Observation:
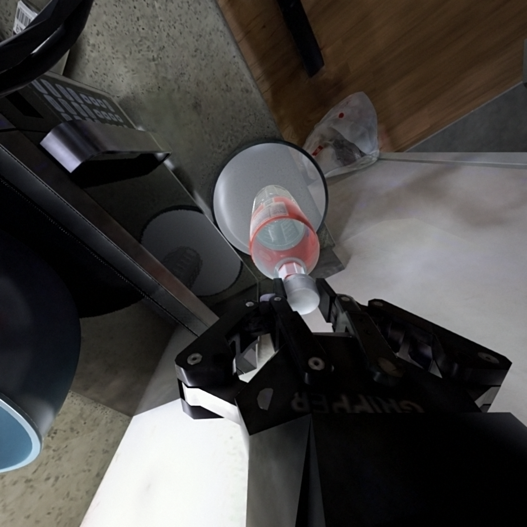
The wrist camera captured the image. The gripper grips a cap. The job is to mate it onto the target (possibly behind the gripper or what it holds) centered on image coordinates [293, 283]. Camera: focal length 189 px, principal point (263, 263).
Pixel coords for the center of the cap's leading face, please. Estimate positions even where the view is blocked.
(297, 287)

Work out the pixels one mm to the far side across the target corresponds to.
0.9

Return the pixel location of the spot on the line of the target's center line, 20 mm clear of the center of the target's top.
(296, 298)

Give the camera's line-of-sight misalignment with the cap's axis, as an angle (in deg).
42 deg

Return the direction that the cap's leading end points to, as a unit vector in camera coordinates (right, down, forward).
[-0.02, -0.54, 0.84]

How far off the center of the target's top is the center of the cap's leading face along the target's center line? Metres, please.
0.003 m

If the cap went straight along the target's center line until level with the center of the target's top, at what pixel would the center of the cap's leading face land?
(297, 284)

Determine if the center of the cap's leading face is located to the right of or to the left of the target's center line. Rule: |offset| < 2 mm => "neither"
Right

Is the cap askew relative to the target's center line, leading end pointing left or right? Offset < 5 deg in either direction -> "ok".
ok

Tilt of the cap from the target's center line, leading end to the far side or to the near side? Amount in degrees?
Near side, 3 deg

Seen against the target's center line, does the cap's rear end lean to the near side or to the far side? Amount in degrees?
Far side, 3 deg

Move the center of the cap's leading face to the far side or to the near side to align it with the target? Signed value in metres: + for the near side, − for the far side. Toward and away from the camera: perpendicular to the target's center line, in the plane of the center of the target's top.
+0.002

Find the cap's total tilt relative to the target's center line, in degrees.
3 deg
